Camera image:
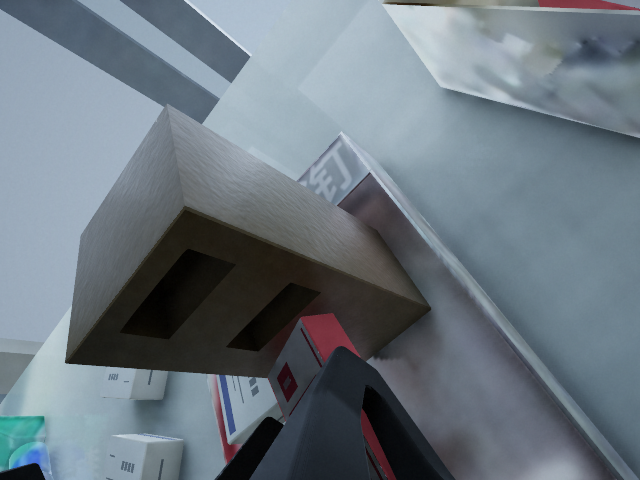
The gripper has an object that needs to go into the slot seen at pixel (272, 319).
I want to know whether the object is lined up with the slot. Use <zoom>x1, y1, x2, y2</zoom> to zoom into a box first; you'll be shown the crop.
<zoom>190, 240, 430, 480</zoom>
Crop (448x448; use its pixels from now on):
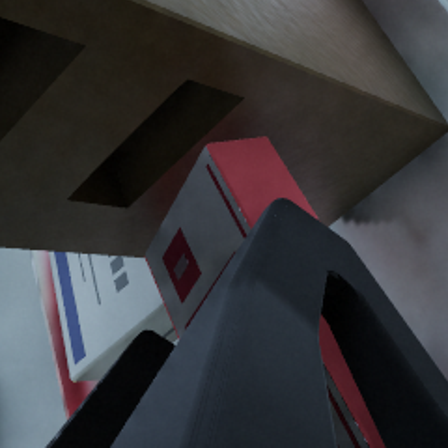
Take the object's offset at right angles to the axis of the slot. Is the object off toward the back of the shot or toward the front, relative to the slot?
Toward the back
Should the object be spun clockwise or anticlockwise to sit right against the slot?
clockwise
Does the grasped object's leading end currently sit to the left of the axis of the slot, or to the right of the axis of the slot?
right
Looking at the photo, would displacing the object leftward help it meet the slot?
Yes
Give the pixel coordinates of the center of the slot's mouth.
(154, 149)
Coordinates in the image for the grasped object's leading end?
(202, 197)
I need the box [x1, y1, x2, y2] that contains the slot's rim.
[64, 78, 245, 208]
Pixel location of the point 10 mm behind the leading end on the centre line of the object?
(228, 248)
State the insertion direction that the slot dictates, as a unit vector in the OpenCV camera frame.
[-0.35, -0.67, 0.65]
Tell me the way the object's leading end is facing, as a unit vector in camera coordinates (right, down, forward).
[-0.45, -0.63, 0.63]
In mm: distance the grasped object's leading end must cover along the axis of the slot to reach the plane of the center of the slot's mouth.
4 mm
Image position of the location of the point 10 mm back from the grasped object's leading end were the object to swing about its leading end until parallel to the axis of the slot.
(222, 251)
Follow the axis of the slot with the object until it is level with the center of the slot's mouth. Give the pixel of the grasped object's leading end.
(195, 176)
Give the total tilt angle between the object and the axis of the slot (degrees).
6
